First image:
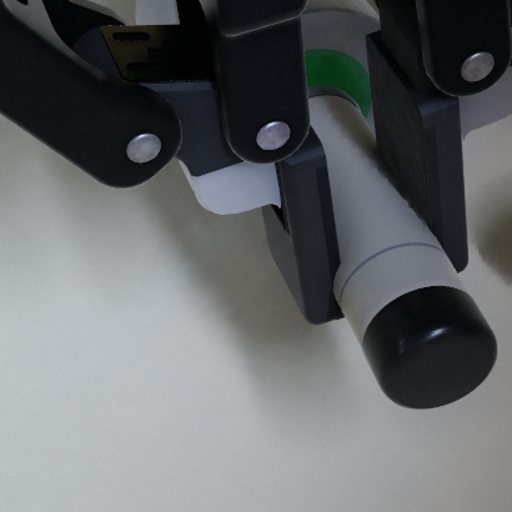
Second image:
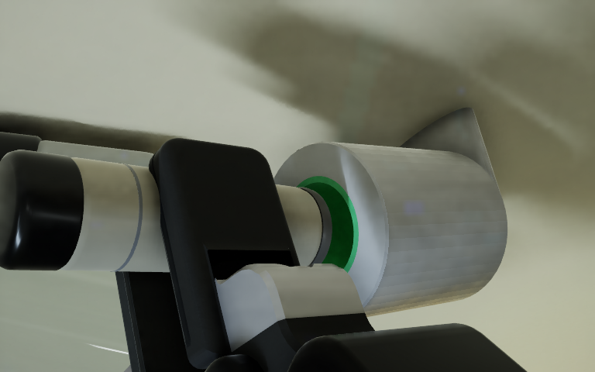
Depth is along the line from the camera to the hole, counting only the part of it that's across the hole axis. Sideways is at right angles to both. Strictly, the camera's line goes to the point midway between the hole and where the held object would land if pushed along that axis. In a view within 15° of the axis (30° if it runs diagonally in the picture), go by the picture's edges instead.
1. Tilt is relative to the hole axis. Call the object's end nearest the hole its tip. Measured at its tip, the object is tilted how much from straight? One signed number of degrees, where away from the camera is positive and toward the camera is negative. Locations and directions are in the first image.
-4°
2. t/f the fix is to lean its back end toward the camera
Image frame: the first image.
true
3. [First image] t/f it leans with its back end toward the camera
false
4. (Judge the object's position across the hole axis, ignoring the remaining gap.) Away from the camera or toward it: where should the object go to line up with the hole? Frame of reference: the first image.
Away from it
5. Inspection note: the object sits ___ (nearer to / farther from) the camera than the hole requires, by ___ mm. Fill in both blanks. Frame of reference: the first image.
Nearer to, 1.1 mm
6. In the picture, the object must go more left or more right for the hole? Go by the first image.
More right
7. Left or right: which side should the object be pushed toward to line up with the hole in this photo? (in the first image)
right
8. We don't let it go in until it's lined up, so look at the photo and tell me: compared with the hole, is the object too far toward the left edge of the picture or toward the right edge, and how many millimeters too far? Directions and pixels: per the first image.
Toward the left edge, 1.5 mm
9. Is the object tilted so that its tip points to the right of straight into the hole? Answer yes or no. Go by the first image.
yes
